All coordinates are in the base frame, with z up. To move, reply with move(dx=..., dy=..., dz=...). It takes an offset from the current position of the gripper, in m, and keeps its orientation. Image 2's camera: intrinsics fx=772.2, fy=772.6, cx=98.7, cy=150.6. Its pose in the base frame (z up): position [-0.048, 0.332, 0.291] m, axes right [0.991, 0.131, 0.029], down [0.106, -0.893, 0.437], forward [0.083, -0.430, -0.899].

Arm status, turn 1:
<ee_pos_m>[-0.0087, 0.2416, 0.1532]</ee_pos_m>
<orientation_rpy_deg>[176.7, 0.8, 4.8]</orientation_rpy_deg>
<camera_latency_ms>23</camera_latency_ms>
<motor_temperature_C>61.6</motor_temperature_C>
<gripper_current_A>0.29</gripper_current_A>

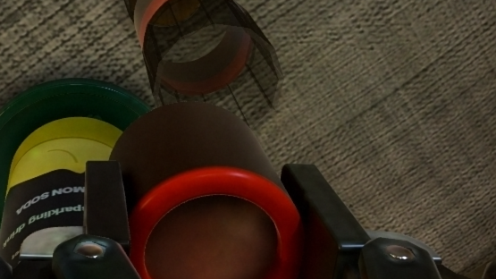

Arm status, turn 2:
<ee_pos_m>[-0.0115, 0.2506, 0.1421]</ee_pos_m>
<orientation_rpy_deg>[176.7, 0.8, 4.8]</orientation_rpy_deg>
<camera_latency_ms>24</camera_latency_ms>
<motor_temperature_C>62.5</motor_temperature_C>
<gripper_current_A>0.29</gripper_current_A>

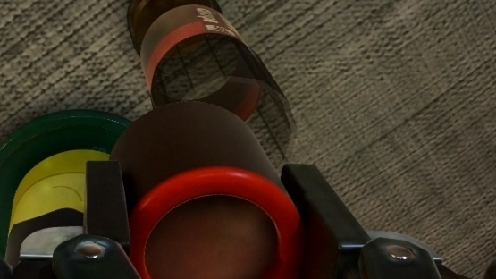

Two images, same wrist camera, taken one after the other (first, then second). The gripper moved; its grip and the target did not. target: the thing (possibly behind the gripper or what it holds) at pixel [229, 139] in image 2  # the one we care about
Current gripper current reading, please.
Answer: 0.29 A
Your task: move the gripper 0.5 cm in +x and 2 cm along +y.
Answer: move(dx=0.0050, dy=0.0200, dz=0.0000)
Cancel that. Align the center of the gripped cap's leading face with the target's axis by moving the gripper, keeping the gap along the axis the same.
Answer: move(dx=0.0101, dy=0.0085, dz=0.0000)
